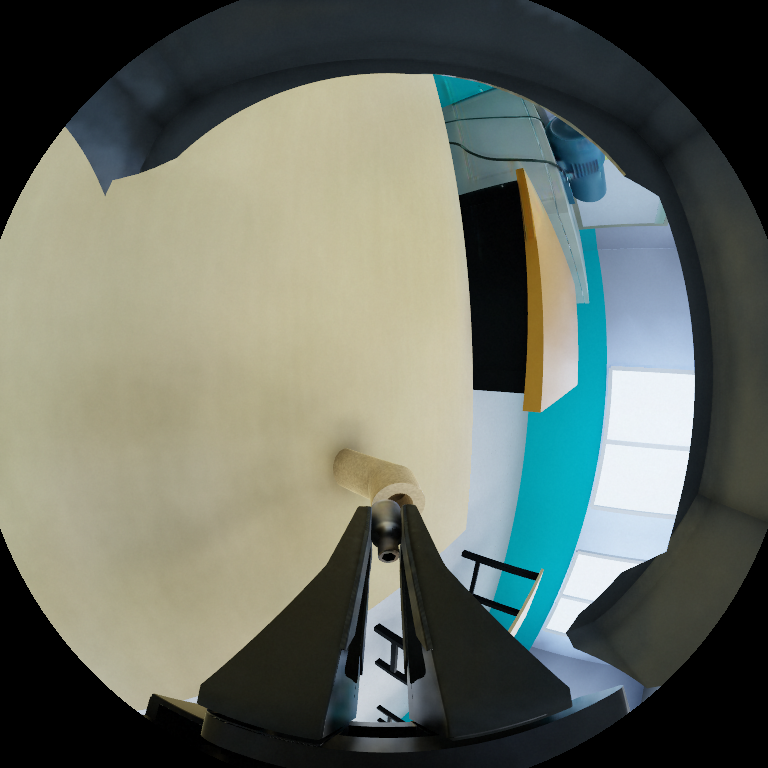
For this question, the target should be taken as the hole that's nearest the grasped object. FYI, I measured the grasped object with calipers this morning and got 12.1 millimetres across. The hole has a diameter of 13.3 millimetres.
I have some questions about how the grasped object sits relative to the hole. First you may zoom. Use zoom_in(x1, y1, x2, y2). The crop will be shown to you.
zoom_in(320, 420, 460, 560)
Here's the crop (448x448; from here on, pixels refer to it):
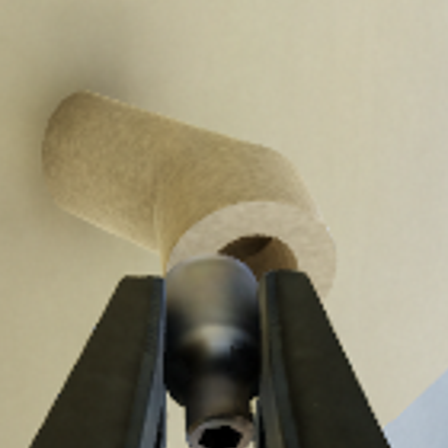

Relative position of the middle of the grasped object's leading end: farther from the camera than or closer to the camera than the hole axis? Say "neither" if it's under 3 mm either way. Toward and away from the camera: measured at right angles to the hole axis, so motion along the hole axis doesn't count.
closer

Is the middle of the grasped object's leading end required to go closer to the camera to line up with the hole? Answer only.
no

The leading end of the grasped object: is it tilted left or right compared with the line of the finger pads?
left

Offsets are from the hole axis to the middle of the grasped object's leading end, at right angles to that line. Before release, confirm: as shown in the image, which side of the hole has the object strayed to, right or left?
Left

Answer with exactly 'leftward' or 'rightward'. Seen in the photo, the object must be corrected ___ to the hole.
rightward

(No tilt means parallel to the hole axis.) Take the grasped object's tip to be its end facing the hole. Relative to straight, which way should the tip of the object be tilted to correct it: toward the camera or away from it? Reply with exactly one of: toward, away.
away

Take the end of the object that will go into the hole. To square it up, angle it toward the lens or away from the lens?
Away from the lens
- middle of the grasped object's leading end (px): (207, 288)
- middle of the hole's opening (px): (252, 274)
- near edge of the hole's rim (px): (242, 236)
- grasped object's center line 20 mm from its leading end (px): (218, 414)
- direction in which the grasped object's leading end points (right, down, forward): [-0.05, -0.28, 0.96]
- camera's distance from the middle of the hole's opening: 12.8 cm
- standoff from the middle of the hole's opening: 14.2 mm
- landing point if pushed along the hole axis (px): (194, 228)
